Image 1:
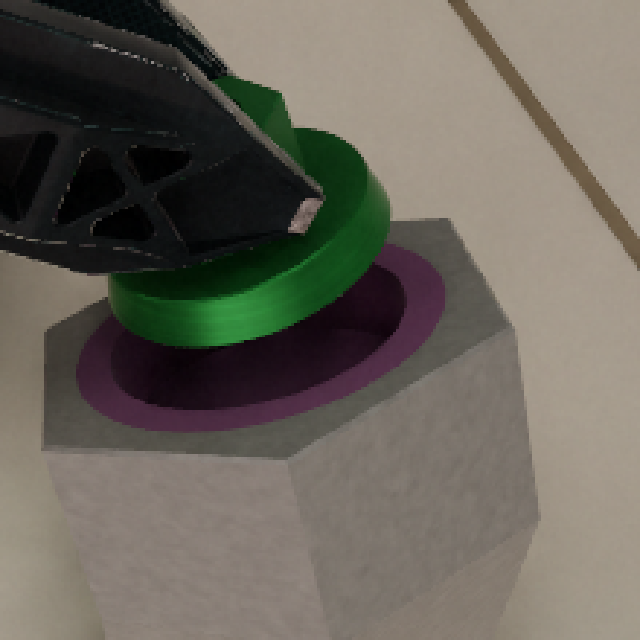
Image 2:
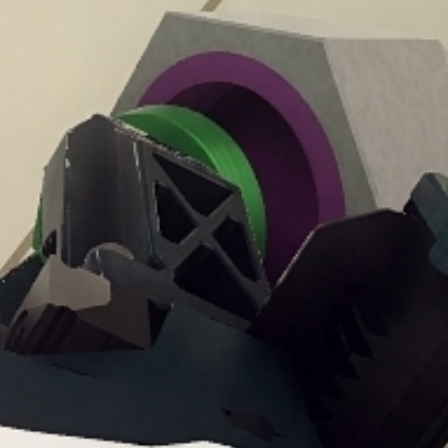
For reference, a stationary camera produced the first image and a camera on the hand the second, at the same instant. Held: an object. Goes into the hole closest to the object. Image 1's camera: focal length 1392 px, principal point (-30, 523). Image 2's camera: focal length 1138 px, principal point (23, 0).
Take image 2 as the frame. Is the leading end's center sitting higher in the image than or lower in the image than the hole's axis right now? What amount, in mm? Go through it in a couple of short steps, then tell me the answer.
Leading end at (161, 224), hole at (219, 203)
Gap along the axis ≈ 9.7 mm
Pushed straight in, it lands at (200, 219)
Its miss has a component of 13.5 px down in the image
Scale that way ≈ 5.72 px/mm
Offset = 13.5 / 5.72 = 2.4 mm
So: 2.4 mm lower
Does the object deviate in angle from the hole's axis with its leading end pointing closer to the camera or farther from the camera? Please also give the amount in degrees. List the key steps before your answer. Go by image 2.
If it were straight, the object would be seen about 47° from end-on
It's seen about 35° from end-on
Its rear end leans 47 - 35 = 12° closer to the camera, so its leading end points farther from the camera
So: 12° farther
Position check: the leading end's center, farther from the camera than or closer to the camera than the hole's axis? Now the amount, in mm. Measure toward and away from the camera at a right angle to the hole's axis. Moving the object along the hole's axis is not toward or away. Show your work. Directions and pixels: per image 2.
Image 2: leading end at (161, 224), hole at (219, 203)
Image 1: leading end at (244, 250), hole at (253, 327)
Let g be the gap along the axis, d the offset away from image 2's camera, and s the offset downward in image 2
s ≈ 2.4 mm
In image 2 it looks 10.4 mm out along the axis: 0.69 g + 0.72 d - 0.01 s = 10.4
In image 1 it looks 1.5 mm across the axis (right is positive): 0.64 d - 0.77 s = 1.5
Solving: g = 9.6 mm, d = 5.2 mm
So: 5.2 mm farther
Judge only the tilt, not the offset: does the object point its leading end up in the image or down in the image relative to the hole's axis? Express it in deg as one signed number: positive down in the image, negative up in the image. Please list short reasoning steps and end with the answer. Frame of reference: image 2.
Leading end at (161, 224)
10 mm back along its center line: (127, 226)
If it were straight, that would be at (118, 230)
The difference has a component of 3.3 px up in the image
At about 6.05 px/mm, that's 3.3 / 6.05 = 0.5 mm
Its rear end leans asin(0.5 / 10) = 3° that way, so its leading end points down in the image
So: 3
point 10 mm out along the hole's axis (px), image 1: (238, 266)
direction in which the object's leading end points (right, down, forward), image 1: [0.41, 0.64, 0.65]
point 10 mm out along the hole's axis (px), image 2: (178, 208)
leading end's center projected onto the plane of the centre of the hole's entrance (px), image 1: (259, 308)
